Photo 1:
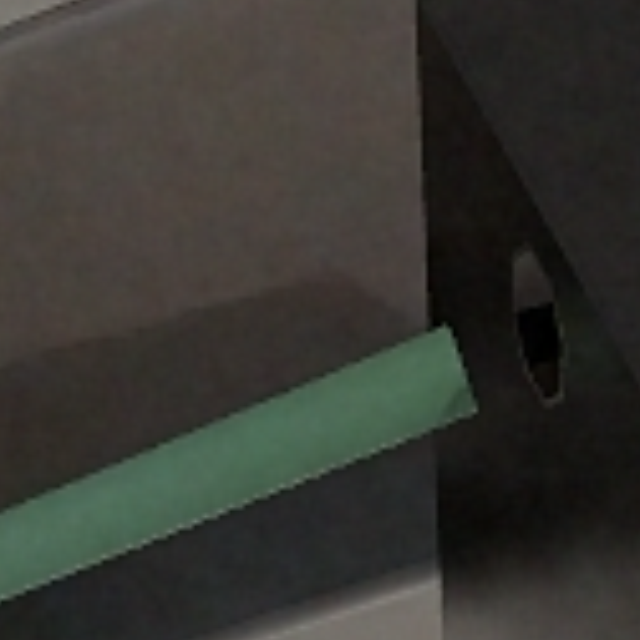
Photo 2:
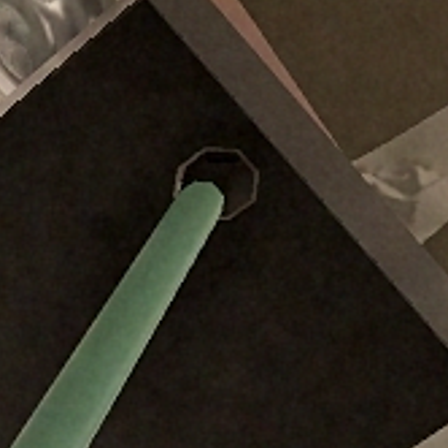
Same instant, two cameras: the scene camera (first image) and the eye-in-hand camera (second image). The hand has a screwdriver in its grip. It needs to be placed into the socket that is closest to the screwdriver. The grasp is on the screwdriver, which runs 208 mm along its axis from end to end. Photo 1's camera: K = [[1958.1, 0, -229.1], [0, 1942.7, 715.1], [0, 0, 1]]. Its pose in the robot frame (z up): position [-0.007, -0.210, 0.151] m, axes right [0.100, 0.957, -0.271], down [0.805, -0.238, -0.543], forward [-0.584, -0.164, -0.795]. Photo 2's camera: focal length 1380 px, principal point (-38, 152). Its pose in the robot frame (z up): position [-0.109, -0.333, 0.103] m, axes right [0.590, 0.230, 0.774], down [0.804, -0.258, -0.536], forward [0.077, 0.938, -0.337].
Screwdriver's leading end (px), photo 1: (466, 368)
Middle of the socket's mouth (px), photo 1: (537, 328)
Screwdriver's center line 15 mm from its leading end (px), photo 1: (193, 478)
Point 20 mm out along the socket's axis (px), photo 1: (151, 430)
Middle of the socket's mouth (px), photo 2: (216, 185)
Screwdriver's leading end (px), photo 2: (200, 201)
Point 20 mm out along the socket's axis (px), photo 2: (204, 243)
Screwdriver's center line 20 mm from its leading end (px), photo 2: (150, 284)
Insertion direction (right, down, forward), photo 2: [0.23, -0.26, 0.94]
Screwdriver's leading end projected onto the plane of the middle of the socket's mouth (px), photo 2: (202, 192)
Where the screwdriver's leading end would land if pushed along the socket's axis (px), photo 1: (535, 350)
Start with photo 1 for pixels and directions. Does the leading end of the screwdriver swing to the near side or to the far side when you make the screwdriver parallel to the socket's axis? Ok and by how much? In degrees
9 degrees to the far side
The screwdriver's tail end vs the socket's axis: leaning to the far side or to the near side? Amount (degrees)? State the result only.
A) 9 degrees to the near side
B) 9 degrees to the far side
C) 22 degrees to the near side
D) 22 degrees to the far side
B
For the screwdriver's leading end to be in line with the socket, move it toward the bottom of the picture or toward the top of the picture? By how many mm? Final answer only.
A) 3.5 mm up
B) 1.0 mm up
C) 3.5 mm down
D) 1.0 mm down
B
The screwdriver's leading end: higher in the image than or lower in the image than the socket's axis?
Lower
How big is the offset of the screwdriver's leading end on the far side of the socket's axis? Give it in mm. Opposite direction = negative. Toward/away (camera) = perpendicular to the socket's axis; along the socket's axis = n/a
+1.3
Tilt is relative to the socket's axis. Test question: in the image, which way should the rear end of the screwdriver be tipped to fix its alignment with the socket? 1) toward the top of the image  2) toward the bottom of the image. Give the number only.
1
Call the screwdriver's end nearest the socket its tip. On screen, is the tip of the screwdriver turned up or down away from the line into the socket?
up
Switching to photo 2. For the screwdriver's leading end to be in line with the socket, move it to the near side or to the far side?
Near side
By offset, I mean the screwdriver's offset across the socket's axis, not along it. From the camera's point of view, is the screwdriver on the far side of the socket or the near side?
The far side
